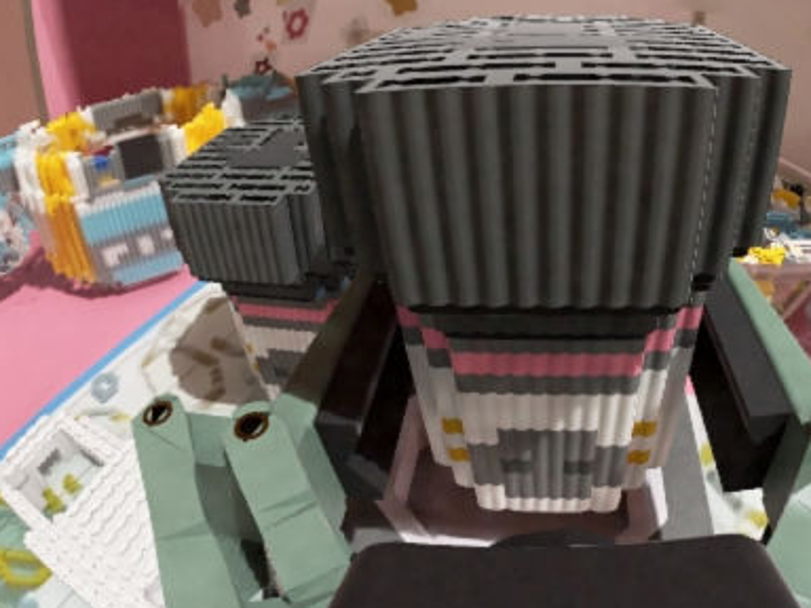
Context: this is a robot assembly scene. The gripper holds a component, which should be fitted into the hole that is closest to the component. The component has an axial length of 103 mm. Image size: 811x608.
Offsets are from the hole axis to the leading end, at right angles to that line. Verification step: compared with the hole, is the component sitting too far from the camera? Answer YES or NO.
YES

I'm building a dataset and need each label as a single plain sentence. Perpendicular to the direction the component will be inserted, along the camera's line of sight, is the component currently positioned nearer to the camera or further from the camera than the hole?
It is positioned further from the camera.

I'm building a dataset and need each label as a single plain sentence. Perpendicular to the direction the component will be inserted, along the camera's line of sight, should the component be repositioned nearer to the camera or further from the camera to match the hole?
It should be repositioned nearer to the camera.

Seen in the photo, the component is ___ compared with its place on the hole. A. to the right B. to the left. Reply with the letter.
A

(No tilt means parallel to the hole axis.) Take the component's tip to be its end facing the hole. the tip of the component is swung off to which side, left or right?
right

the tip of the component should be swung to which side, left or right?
left
